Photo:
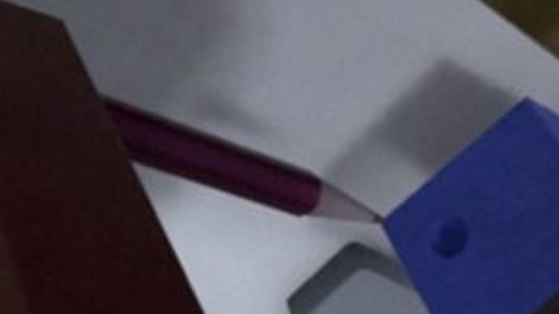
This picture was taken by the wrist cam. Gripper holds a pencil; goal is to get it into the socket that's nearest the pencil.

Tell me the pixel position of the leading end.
[385, 222]
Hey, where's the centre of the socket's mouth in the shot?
[448, 235]
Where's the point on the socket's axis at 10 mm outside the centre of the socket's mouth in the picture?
[421, 227]
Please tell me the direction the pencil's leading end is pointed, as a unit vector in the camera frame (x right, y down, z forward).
[0.75, 0.32, 0.58]
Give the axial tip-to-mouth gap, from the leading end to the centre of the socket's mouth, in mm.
22
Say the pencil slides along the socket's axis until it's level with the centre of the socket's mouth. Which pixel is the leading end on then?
[448, 241]
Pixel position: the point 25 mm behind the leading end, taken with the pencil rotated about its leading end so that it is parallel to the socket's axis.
[300, 195]
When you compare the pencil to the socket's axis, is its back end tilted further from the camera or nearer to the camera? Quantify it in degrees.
7 degrees further
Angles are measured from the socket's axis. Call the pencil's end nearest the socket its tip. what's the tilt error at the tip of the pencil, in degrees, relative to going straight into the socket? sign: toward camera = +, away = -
+7°
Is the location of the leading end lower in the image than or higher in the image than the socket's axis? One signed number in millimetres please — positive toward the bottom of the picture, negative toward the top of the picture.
1
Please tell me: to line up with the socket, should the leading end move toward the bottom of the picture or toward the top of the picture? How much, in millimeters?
1 mm up
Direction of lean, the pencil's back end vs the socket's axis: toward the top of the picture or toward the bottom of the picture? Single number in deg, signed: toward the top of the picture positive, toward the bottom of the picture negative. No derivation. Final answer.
1
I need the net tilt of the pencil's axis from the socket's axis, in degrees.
7
